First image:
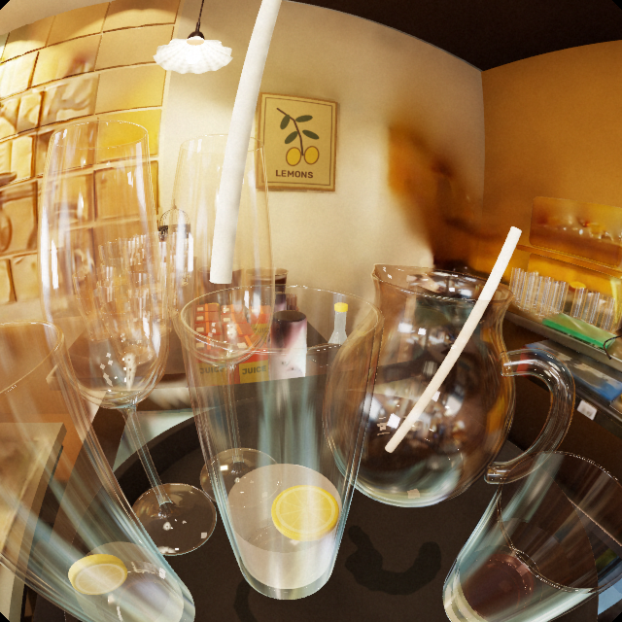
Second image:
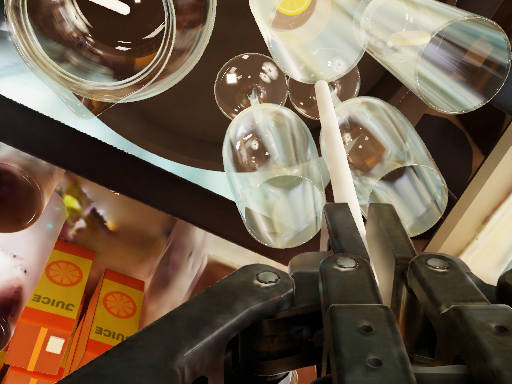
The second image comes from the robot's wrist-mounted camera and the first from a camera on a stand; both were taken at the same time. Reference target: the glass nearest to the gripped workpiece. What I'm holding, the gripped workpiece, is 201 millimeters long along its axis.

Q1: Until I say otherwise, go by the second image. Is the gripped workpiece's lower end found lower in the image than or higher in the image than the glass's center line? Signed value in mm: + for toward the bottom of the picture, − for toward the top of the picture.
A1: 30.7
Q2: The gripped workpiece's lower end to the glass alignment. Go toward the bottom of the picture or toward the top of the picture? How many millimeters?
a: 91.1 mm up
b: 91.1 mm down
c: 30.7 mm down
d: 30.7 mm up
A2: d
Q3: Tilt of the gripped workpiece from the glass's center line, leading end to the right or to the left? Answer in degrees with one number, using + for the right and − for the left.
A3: 8
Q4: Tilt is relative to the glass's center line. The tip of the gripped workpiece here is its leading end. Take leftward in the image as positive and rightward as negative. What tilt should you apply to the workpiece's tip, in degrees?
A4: 8°
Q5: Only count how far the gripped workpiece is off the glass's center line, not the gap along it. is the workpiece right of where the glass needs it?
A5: yes
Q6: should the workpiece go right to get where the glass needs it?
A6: no
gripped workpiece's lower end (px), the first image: (220, 281)
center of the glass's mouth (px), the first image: (281, 308)
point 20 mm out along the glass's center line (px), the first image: (281, 239)
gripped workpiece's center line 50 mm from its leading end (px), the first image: (237, 146)
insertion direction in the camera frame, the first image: [-0.03, 0.95, 0.32]
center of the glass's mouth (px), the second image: (318, 33)
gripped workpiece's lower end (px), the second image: (321, 86)
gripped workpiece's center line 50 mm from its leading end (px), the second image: (327, 113)
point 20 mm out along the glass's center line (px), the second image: (326, 39)
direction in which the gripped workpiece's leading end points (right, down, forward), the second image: [0.05, -0.44, 0.90]
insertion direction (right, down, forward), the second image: [-0.10, -0.44, 0.89]
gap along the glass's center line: 2.9 mm
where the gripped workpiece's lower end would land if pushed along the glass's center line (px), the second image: (320, 85)
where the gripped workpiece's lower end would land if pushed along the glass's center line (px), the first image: (221, 289)
